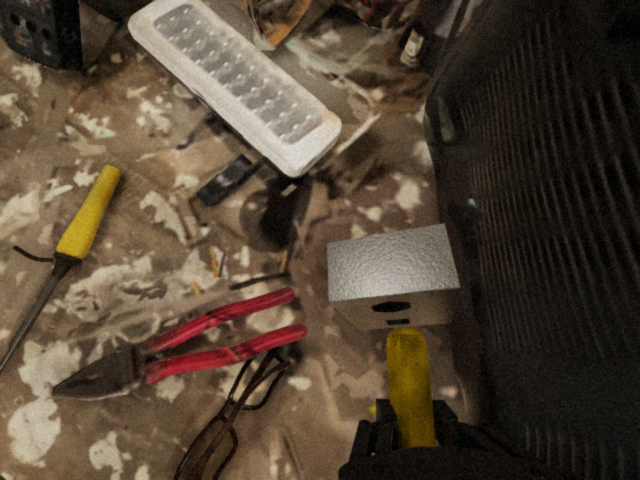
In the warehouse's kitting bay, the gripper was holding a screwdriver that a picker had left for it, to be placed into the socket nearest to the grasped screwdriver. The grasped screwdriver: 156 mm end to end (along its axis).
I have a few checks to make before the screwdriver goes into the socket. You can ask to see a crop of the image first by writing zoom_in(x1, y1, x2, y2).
zoom_in(330, 240, 550, 460)
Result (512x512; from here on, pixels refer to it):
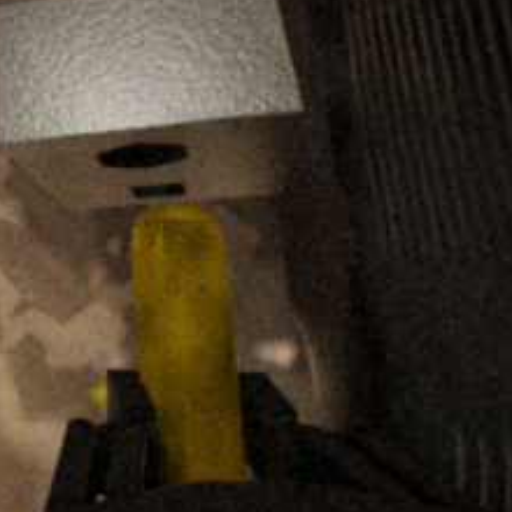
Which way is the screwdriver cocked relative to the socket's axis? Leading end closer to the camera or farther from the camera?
closer
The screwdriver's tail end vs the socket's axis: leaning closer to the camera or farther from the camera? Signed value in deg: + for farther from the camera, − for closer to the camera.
10
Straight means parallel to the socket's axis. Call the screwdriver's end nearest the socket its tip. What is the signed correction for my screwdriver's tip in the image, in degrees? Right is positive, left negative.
-5°
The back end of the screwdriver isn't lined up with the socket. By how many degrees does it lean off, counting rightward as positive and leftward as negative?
-5°
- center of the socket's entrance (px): (141, 156)
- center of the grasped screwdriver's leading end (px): (176, 204)
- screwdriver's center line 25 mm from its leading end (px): (181, 303)
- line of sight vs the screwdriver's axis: 89°
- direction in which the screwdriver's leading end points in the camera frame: [0.02, -0.95, 0.30]
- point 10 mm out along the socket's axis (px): (146, 192)
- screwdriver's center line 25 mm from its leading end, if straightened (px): (190, 304)
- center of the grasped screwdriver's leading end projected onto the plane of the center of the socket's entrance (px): (168, 154)
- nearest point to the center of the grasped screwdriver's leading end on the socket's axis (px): (148, 206)
